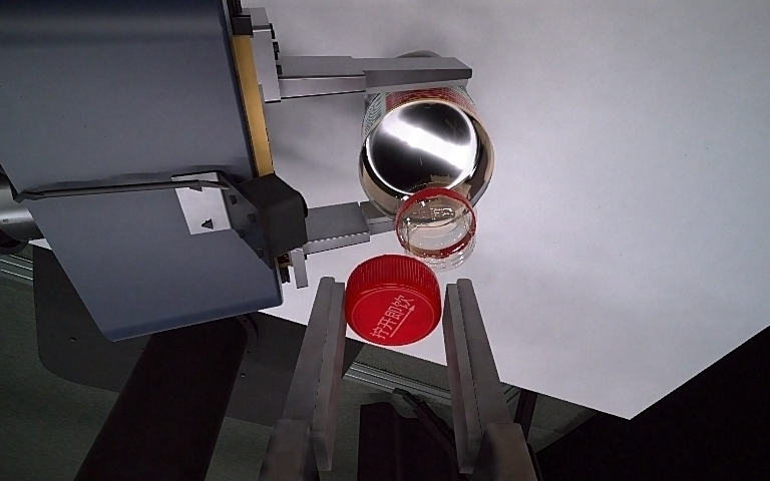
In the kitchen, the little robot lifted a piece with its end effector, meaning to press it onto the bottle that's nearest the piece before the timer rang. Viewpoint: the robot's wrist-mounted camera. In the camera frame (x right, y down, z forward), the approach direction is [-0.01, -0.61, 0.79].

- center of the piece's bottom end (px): (392, 288)
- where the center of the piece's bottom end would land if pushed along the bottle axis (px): (391, 251)
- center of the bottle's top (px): (439, 246)
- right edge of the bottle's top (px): (474, 243)
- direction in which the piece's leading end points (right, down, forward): [0.01, -0.62, 0.79]

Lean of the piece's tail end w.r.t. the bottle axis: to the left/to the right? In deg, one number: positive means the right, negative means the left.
-1
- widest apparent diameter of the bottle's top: 71 px
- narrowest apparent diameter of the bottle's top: 54 px
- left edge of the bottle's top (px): (403, 250)
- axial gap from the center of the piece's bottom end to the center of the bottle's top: 19.2 mm
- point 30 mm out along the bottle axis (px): (449, 309)
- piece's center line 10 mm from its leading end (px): (392, 311)
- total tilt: 1°
